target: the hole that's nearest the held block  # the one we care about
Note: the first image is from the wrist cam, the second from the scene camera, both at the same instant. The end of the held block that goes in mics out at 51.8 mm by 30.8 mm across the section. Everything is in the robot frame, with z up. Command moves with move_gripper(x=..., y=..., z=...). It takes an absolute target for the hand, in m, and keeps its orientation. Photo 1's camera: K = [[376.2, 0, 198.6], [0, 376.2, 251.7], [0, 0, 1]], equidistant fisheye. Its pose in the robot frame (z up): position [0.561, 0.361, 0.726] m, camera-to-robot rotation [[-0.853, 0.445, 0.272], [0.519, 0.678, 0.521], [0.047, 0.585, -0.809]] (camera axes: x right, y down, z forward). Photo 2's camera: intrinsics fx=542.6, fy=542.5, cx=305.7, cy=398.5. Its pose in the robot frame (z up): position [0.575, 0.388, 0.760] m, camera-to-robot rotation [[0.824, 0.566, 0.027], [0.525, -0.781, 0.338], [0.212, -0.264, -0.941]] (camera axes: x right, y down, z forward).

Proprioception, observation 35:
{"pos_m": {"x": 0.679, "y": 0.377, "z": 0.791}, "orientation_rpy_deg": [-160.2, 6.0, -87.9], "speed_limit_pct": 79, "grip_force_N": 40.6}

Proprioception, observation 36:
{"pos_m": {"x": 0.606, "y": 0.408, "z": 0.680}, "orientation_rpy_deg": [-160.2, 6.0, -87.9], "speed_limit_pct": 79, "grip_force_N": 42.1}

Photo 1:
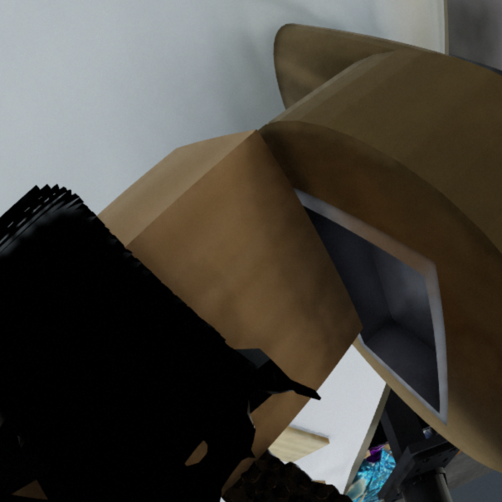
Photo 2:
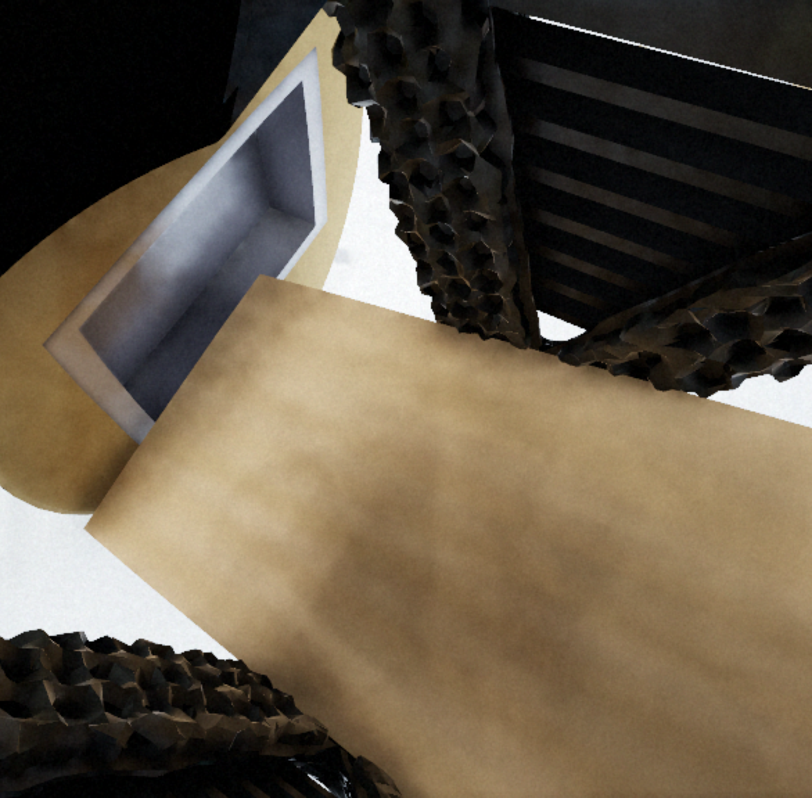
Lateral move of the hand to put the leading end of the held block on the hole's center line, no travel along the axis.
move_gripper(x=0.598, y=0.427, z=0.702)

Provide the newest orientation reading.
[-160.2, 6.0, -87.9]
